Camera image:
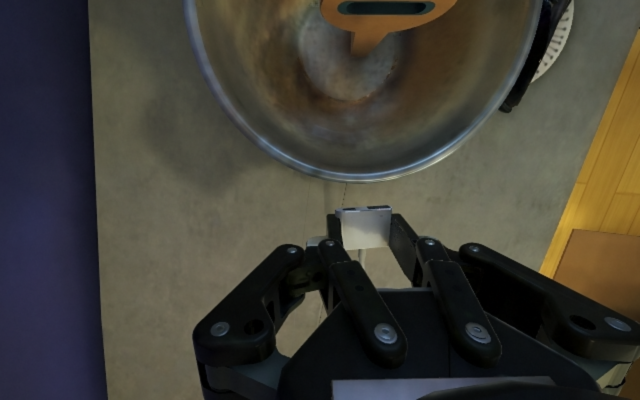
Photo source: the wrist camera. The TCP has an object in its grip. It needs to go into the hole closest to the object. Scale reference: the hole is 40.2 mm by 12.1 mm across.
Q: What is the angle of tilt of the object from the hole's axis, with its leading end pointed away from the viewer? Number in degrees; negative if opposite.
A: 0
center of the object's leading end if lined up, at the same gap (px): (374, 210)
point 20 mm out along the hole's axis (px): (383, 52)
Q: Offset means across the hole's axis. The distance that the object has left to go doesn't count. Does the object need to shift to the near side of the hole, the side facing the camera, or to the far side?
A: near
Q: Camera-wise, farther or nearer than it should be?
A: Farther
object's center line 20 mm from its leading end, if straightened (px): (363, 236)
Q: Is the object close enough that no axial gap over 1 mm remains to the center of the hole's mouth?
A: no
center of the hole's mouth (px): (385, 8)
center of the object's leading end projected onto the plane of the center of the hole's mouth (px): (372, 13)
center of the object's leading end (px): (364, 207)
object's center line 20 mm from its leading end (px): (363, 236)
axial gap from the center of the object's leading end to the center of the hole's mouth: 106.9 mm
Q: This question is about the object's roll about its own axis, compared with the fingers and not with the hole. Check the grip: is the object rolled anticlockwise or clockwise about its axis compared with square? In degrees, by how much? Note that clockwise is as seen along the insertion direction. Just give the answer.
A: 9° clockwise
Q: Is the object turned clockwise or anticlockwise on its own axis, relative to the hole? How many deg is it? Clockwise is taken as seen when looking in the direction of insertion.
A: 10° clockwise
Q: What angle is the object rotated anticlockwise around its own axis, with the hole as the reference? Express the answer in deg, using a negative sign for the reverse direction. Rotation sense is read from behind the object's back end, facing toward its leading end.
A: -10
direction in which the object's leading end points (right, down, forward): [-0.01, -0.97, -0.24]
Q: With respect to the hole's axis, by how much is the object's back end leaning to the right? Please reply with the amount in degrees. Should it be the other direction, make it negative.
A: 0
